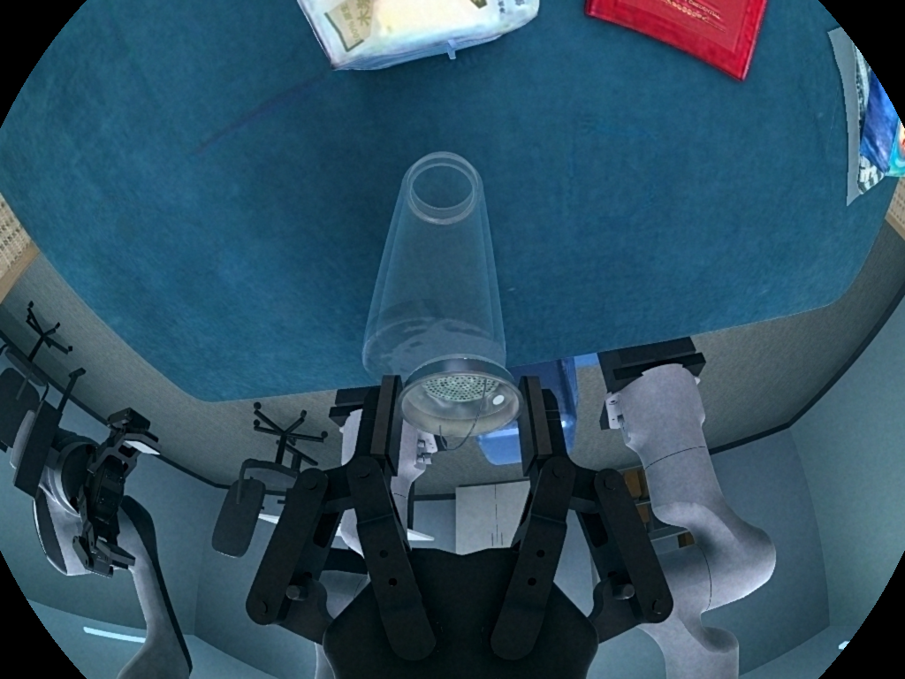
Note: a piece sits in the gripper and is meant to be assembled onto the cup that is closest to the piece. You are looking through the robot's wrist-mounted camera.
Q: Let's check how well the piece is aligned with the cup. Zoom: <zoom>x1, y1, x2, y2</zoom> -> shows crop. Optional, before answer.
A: <zoom>290, 220, 640, 570</zoom>
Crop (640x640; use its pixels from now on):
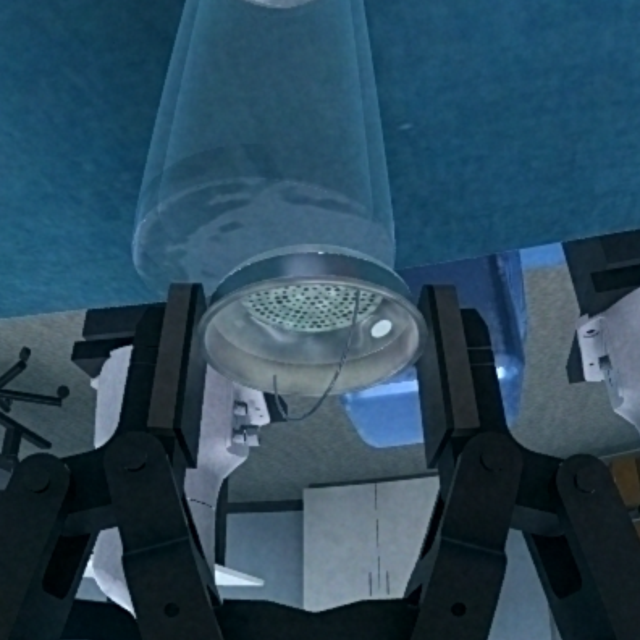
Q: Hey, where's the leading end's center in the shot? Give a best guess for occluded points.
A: (311, 292)
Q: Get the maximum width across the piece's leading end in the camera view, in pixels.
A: 167 px
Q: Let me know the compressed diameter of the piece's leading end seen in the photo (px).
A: 96 px
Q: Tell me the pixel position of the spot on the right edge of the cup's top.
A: (394, 268)
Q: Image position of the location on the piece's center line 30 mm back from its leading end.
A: (312, 408)
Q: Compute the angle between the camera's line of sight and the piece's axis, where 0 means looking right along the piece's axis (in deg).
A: 55°
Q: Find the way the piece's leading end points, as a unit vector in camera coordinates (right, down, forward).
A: [0.00, -0.75, 0.67]
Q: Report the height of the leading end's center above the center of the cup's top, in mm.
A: 10 mm
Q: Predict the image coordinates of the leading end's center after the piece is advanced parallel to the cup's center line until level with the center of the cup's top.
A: (310, 258)
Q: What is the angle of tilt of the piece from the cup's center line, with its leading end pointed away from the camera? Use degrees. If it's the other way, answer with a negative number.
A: 3
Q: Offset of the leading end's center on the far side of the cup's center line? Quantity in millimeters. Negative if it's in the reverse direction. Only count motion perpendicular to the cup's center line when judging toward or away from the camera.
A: -4
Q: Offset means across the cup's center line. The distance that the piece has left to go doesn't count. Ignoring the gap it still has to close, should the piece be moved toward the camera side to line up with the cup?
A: No
